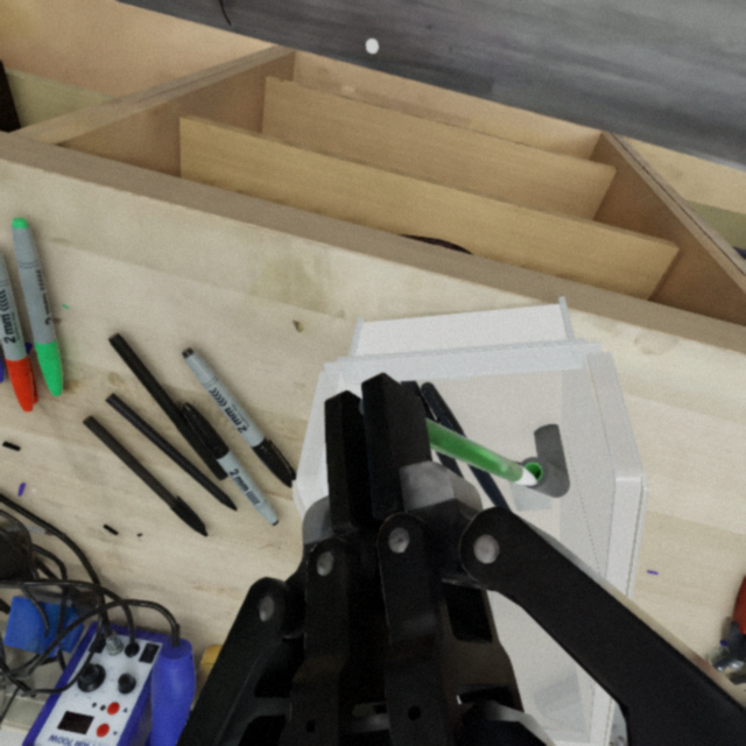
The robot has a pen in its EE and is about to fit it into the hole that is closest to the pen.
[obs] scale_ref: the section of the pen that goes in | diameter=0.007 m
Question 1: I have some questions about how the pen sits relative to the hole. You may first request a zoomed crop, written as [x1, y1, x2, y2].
[490, 420, 610, 540]
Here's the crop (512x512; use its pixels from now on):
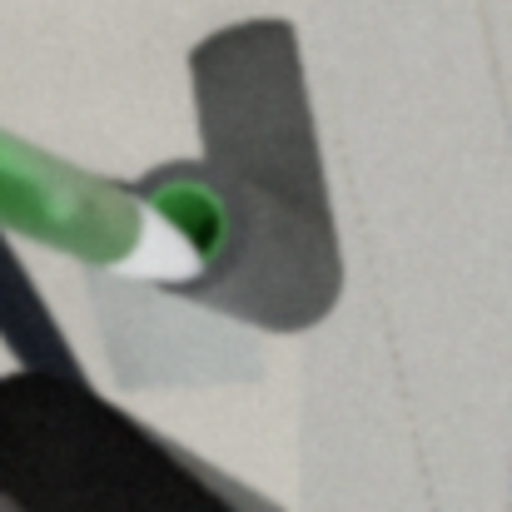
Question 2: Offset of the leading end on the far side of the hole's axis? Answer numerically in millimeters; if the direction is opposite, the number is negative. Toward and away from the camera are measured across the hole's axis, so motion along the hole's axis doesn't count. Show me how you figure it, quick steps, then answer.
Leading end at x=196, y=268, hole at x=183, y=225
Gap along the axis ≈ 16.6 mm
Pushed straight in, it lands at x=242, y=288
Its miss has a component of 78.9 px towards the camera
Scale that way ≈ 8.22 px/mm
Offset = 78.9 / 8.22 = 9.6 mm
Final answer: -9.6
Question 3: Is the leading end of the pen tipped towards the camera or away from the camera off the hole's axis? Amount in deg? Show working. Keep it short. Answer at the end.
If it were straight, the pen would be seen about 20° from end-on
It's seen about 18° from end-on
Its tail end leans 20 - 18 = 2° towards the camera, so its leading end points away from the camera
Final answer: 2° away
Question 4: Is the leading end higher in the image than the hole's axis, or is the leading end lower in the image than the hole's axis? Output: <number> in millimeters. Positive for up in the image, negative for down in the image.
-4.0
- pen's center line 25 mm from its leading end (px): x=124, y=235
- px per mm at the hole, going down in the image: 8.1
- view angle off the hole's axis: 20°
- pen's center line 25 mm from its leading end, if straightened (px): x=118, y=234
